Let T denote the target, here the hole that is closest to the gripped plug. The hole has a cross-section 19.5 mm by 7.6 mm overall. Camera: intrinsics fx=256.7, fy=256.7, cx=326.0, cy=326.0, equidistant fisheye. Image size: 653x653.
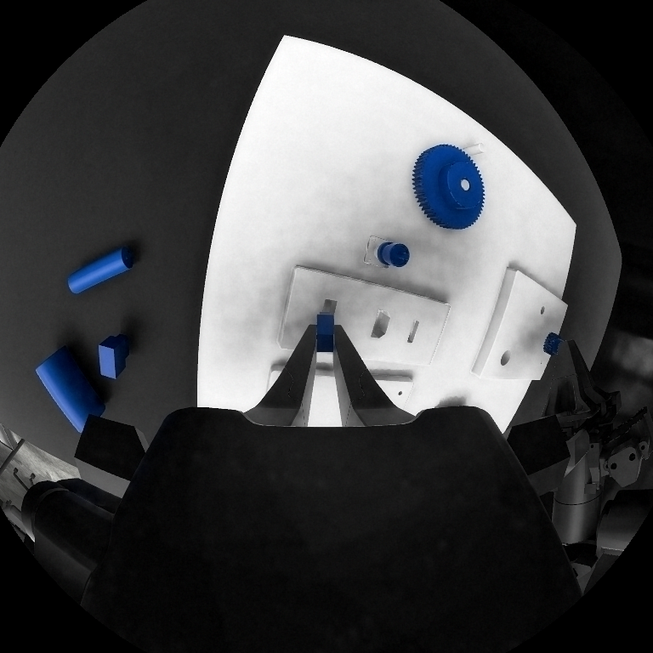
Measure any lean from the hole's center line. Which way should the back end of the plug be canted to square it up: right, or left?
It should be canted right.
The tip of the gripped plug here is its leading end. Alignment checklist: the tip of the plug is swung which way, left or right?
right
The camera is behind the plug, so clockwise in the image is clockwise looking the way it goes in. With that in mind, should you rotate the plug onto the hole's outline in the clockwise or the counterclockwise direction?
Rotate it in the clockwise direction.
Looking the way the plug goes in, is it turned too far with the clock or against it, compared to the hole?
Against it
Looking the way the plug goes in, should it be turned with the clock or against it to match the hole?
With it
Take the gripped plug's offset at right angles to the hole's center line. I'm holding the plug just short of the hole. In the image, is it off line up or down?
down
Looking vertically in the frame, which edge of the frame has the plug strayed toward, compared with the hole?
The bottom edge
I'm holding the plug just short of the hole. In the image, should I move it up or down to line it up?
up
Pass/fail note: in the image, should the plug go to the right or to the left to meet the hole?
To the right
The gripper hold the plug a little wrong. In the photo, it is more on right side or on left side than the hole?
Left side
